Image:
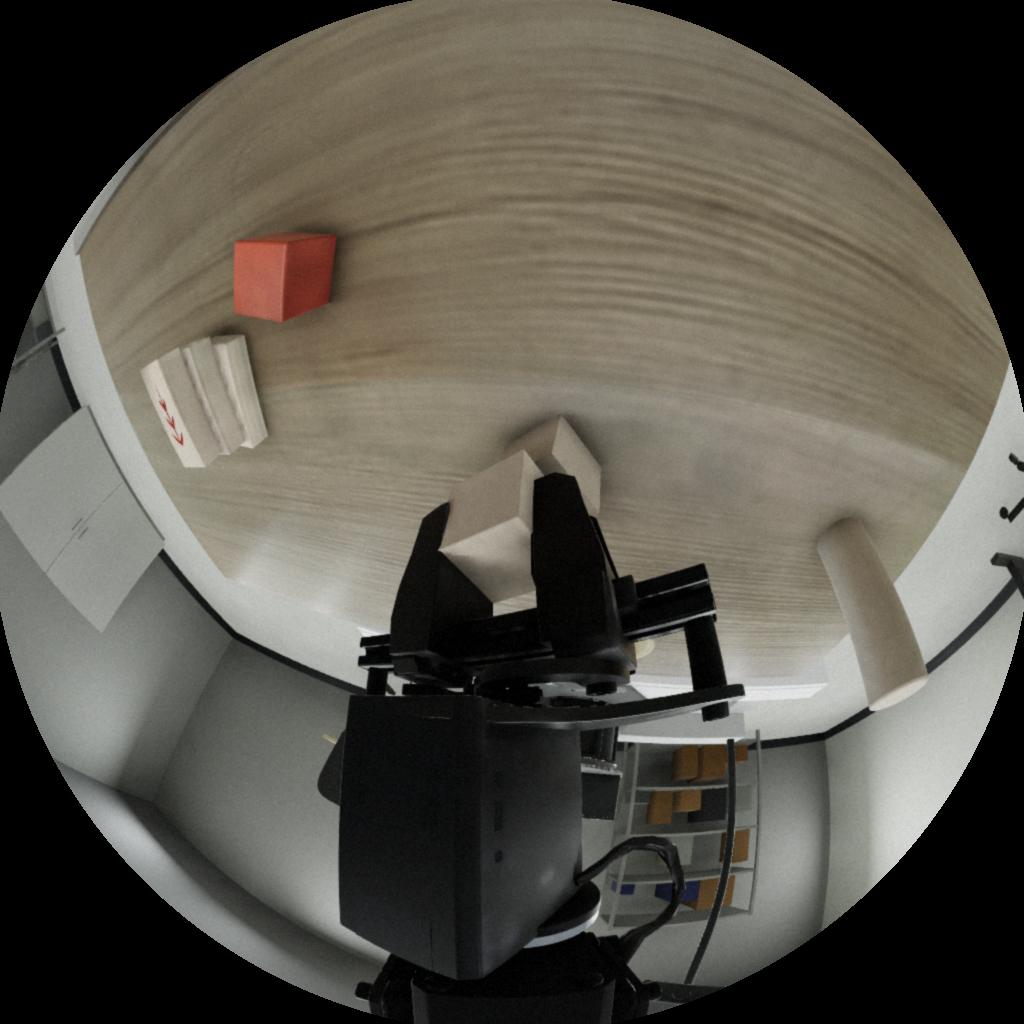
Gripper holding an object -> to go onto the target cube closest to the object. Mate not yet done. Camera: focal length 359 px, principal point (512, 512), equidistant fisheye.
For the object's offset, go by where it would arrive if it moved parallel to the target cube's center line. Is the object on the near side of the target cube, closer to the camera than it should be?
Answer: Yes
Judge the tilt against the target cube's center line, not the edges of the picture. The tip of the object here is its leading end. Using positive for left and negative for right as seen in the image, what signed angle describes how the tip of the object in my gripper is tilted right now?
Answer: 8°
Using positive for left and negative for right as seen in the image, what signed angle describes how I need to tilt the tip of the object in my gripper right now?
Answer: -8°
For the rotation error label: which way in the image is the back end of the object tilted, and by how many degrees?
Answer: Right, 8°
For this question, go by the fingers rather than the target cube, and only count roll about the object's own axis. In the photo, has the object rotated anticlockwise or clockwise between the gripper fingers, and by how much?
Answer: It has rotated 6° anticlockwise between the fingers.
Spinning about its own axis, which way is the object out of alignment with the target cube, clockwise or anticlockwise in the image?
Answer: It's out clockwise.
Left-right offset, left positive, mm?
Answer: 10 mm
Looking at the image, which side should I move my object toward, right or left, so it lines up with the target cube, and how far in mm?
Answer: Right, 10 mm
